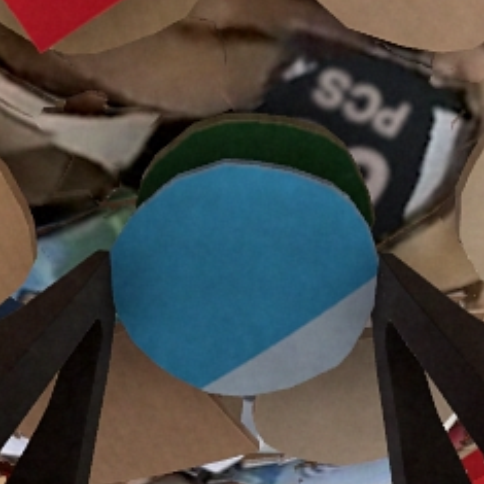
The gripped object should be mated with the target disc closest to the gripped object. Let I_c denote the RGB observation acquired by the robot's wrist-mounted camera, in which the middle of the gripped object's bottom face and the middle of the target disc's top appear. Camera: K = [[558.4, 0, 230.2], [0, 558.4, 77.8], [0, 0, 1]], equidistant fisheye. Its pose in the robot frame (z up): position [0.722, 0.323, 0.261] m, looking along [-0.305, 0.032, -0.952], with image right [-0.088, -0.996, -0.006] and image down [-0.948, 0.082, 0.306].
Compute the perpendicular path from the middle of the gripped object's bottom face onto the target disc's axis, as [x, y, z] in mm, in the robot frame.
[9.0, -3.1, 0.0]

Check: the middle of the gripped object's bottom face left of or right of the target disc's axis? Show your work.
Leading end at (244, 283), target disc at (255, 230)
Gap along the axis ≈ 6.6 mm
Pushed straight on, it lands at (243, 264)
Its miss has a component of 12.8 px left
Scale that way ≈ 4.6 px/mm
Offset = 12.8 / 4.6 = 2.8 mm
Answer: left

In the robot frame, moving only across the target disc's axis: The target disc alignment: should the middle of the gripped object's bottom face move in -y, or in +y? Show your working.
Move right ≈ 2.8 mm, along [-0.04, -1.00, 0.00]
Move away from the camera ≈ -9.1 mm, along [-1.00, 0.04, 0.00]
y: 2.8 × -1.0 + -9.1 × 0.04 = -3.2 mm
Answer: -y

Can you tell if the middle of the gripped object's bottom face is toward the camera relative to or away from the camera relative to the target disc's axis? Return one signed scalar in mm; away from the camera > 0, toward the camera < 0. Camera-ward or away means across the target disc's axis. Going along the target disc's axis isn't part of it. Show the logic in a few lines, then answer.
Leading end at (244, 283), target disc at (255, 230)
Gap along the axis ≈ 6.6 mm
Pushed straight on, it lands at (243, 264)
Its miss has a component of 33.6 px away from the camera
Scale that way ≈ 3.7 px/mm
Offset = 33.6 / 3.7 = 9.1 mm
Answer: 9.1

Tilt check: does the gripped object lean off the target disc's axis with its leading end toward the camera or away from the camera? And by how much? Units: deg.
12° away

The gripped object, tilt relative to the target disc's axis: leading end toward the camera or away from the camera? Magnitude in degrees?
12° away

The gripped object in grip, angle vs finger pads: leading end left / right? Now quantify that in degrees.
Unclear from this view: probably between 4° left and 24° right. I'd look again from closer, or from another side.

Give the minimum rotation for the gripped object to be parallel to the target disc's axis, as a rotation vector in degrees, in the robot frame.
[0, -12, 0]

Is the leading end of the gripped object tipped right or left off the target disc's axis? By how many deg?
0°

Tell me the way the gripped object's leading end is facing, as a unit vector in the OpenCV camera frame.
[0.02, -0.09, 1.00]

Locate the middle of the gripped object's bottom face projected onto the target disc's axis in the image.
(256, 248)
